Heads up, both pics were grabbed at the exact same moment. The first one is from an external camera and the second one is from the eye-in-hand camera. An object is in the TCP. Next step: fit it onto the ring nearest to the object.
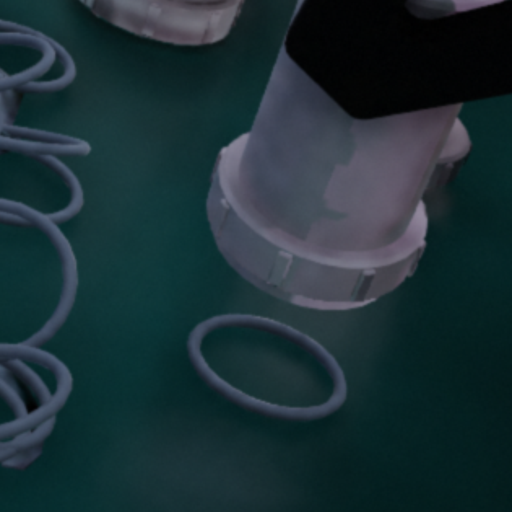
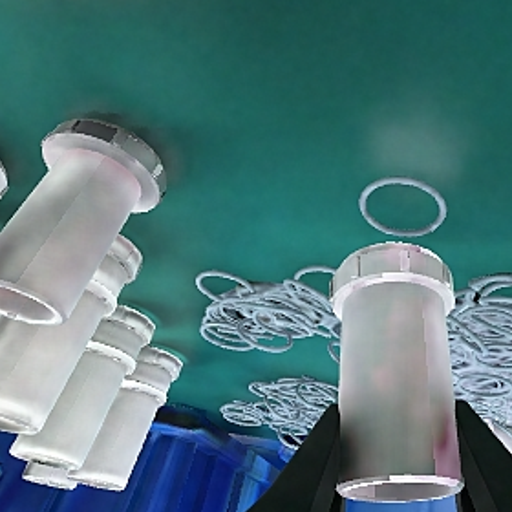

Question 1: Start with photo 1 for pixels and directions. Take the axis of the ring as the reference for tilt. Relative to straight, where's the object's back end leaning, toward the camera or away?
It's leaning toward the camera.
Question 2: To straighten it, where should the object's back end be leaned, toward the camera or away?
It should be leaned away from the camera.
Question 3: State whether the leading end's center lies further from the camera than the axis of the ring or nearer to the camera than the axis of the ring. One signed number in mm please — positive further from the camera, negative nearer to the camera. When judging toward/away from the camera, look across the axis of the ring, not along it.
0.2
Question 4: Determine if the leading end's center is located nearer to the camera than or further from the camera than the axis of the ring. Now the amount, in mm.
Further, 0.2 mm
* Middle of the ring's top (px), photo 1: [269, 361]
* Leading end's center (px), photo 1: [302, 247]
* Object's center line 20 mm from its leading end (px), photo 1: [346, 136]
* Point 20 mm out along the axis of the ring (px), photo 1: [315, 247]
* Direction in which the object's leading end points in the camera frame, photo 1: [-0.22, 0.70, 0.67]
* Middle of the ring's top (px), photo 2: [401, 210]
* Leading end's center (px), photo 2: [391, 271]
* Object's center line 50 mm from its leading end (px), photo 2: [399, 490]
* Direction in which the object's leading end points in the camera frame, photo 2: [-0.02, -0.80, 0.60]
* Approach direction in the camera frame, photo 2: [0.14, -0.79, 0.60]
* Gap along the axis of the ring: 19.1 mm
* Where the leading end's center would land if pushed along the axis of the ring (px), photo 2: [400, 214]
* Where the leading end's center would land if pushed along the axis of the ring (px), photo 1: [258, 356]
